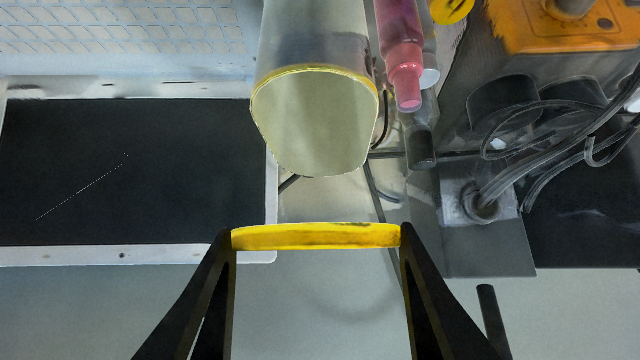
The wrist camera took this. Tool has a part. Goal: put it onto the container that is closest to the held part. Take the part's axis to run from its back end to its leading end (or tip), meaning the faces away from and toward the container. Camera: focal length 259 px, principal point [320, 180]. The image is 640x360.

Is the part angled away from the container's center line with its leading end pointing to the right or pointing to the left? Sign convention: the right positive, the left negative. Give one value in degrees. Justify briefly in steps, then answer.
Leading end at [320, 232]
10 mm back along its center line: [320, 247]
If it were straight, that would be at [320, 247]
The difference has a component of 0.1 px to the right
At about 1.48 px/mm, that's 0.1 / 1.48 = 0.1 mm
Its back end leans asin(0.1 / 10) = 1° that way, so its leading end points to the left
So: -1
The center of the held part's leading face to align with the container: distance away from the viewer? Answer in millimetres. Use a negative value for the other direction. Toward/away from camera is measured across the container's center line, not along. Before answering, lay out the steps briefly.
Leading end at [320, 232], container at [318, 142]
Gap along the axis ≈ 70.9 mm
Pushed straight on, it lands at [319, 140]
Its miss has a component of 2.7 px toward the viewer
Scale that way ≈ 0.59 px/mm
Offset = 2.7 / 0.59 = 4.6 mm
So: +4.6
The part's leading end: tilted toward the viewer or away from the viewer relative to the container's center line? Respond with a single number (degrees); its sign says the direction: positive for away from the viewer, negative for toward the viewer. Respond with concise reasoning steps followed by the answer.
If it were straight, the part would be seen about 83° from end-on
It's seen about 87° from end-on
Its back end leans 87 - 83 = 4° away from the viewer, so its leading end points toward the viewer
So: -4
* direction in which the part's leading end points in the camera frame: [-0.02, -0.97, 0.26]
